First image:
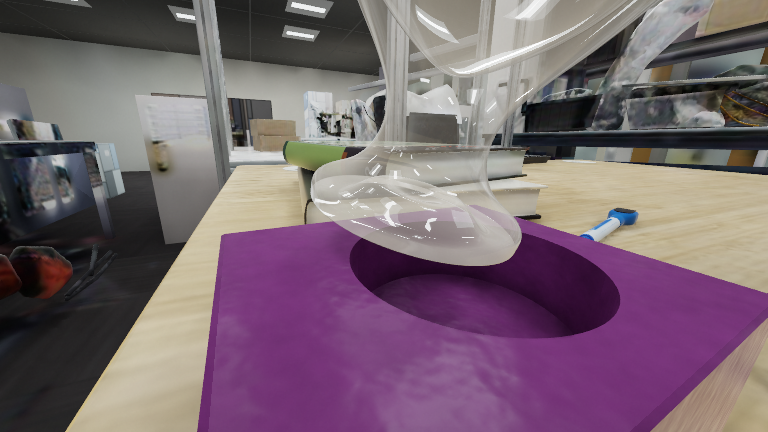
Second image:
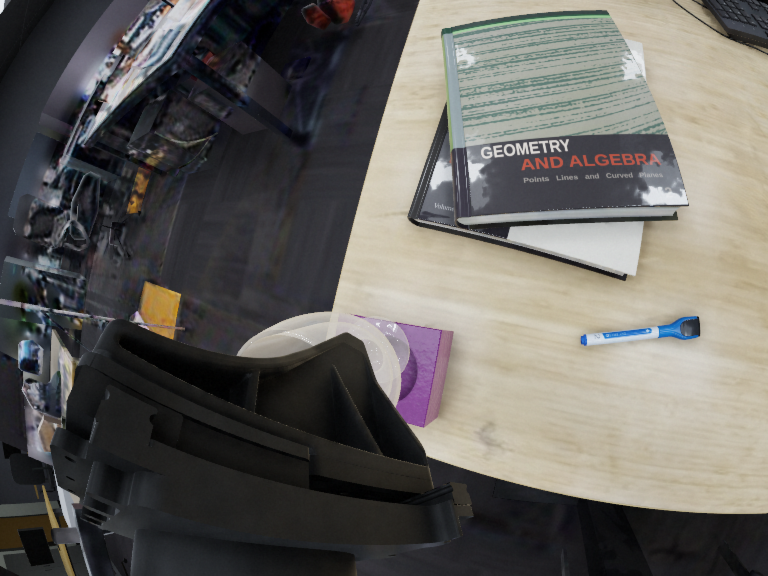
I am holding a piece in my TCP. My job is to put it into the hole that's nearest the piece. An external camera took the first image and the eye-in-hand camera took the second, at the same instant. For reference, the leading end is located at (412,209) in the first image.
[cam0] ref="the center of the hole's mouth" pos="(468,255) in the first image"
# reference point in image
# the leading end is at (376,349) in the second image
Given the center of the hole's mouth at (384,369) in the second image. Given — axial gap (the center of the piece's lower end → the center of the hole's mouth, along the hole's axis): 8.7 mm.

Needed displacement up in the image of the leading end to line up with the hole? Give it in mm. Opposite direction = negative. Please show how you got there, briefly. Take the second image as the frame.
Leading end at (376,349), hole at (384,369)
Gap along the axis ≈ 8.7 mm
Pushed straight in, it lands at (381,349)
Its miss has a component of 20.6 px up in the image
Scale that way ≈ 1.14 px/mm
Offset = 20.6 / 1.14 = 18.1 mm
Answer: -18.1
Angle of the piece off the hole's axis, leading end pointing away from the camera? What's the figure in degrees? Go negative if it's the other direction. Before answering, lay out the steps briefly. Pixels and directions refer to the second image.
Leading end at (376,349)
10 mm back along its center line: (372,352)
If it were straight, that would be at (371,349)
The difference has a component of 1.1 px toward the camera
At about 1.09 px/mm, that's 1.1 / 1.09 = 1.0 mm
Its back end leans asin(1.0 / 10) = 6° that way, so its leading end points away from the camera
Answer: 6
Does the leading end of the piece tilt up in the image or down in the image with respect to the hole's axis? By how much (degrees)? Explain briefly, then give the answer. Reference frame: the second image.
Leading end at (376,349)
10 mm back along its center line: (372,352)
If it were straight, that would be at (371,349)
The difference has a component of 2.6 px down in the image
At about 1.21 px/mm, that's 2.6 / 1.21 = 2.1 mm
Its back end leans asin(2.1 / 10) = 12° that way, so its leading end points up in the image
Answer: 12 deg up
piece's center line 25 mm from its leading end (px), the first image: (440,120)
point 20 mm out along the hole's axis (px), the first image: (477,177)
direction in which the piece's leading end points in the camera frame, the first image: [-0.25, 0.90, 0.35]
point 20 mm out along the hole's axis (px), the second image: (374,371)
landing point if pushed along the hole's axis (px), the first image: (410,237)
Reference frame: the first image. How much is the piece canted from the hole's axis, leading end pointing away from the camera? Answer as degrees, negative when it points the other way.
2
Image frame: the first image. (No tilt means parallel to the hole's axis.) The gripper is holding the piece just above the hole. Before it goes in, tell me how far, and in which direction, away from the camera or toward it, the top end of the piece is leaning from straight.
2 degrees, toward the camera
